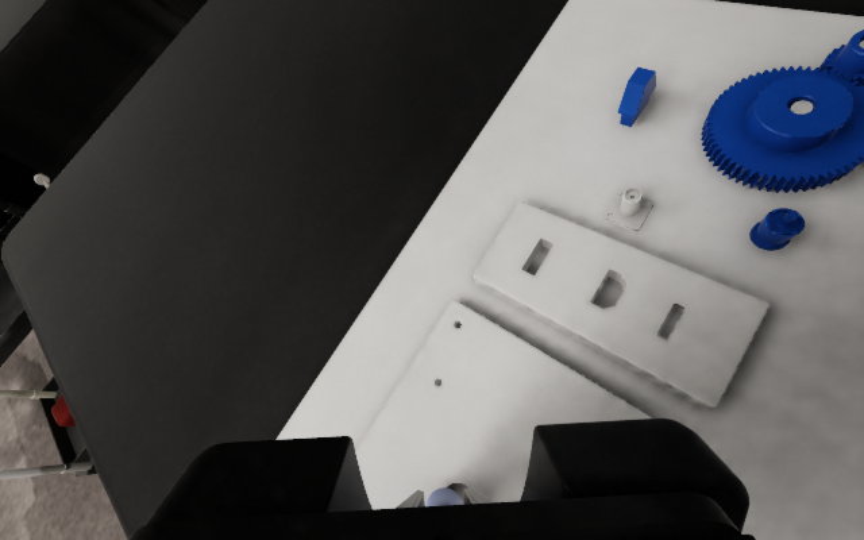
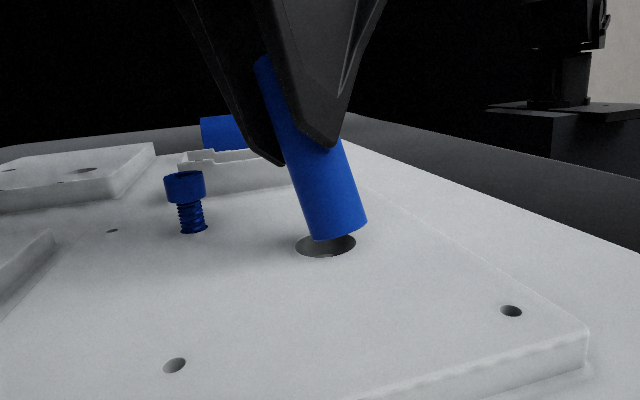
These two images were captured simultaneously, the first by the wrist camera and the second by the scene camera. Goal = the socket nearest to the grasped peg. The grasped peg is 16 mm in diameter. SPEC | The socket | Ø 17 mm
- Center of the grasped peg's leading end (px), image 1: [444, 508]
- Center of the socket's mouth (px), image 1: [458, 505]
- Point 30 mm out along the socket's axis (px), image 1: [437, 522]
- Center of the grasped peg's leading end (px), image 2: [340, 231]
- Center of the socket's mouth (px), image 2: [325, 243]
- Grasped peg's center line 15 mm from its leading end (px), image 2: [322, 179]
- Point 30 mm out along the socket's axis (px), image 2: [315, 138]
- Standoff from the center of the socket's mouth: 4.5 mm
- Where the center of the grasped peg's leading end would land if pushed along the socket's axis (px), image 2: [341, 246]
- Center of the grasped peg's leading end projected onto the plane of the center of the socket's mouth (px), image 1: [447, 506]
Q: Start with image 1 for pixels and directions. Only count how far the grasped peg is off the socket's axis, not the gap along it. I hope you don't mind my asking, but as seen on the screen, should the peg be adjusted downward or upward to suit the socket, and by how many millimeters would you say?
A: Upward, 0.7 mm
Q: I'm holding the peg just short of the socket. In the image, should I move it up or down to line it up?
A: up
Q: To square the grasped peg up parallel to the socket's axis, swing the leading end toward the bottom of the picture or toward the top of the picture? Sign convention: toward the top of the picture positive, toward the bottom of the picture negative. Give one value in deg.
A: -0.1
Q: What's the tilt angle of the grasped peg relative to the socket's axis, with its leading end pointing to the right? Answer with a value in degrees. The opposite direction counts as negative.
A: -18.3
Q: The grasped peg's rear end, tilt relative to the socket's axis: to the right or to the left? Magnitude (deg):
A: 18.3° right
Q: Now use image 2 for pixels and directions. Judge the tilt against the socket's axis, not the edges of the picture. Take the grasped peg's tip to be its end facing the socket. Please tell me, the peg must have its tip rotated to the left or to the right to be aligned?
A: To the left.
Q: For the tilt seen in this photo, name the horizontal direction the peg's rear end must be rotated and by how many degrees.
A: Right, 13.8°
